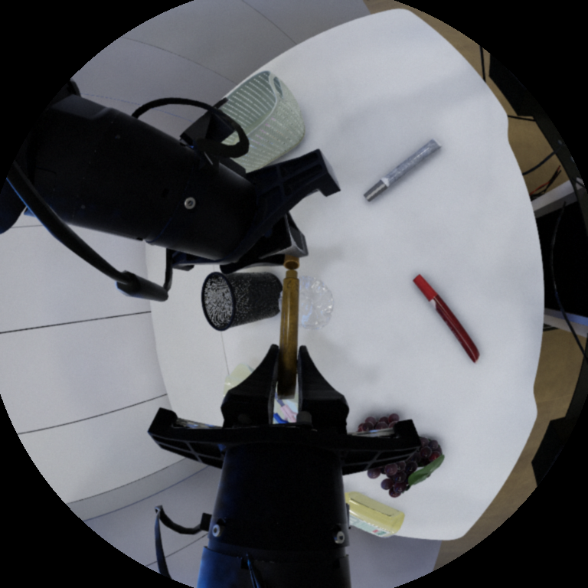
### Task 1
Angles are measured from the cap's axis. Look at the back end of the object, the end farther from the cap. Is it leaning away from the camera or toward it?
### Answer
Away
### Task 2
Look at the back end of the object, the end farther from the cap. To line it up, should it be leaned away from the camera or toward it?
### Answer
Toward it
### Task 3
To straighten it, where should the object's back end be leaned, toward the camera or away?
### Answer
It should be leaned toward the camera.
